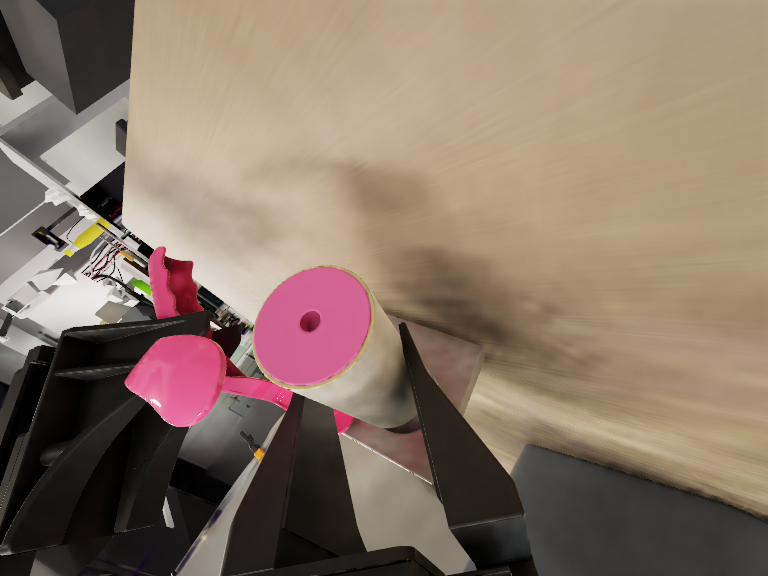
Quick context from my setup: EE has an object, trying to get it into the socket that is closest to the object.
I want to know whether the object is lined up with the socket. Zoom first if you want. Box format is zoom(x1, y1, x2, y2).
zoom(210, 240, 530, 560)
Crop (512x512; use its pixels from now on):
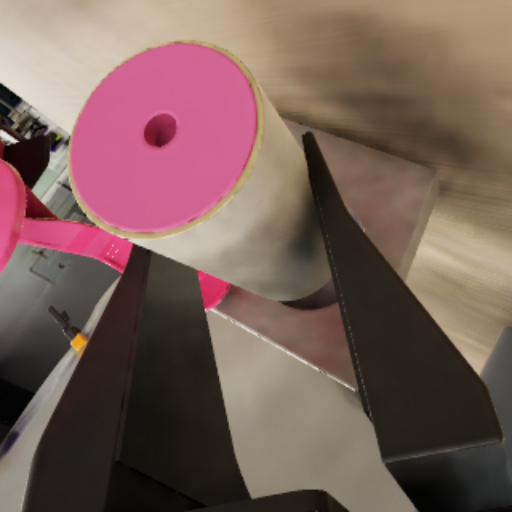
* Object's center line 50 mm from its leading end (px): (240, 197)
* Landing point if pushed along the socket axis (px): (301, 256)
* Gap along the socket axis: 24 mm
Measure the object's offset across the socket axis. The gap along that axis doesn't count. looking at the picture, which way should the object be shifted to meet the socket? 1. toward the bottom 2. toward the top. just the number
2
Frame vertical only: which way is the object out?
Toward the bottom
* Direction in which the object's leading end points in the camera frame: [0.27, 0.46, 0.85]
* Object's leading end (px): (286, 236)
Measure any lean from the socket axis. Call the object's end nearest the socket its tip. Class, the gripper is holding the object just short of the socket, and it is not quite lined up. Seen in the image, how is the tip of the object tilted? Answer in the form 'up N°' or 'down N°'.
up 6°
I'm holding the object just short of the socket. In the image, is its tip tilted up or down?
Up
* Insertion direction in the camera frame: [0.25, 0.55, 0.79]
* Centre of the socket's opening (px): (309, 248)
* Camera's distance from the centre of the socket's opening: 22.6 cm
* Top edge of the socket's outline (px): (307, 193)
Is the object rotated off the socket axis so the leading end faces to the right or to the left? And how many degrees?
Right, 1°
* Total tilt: 6°
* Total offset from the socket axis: 4 mm
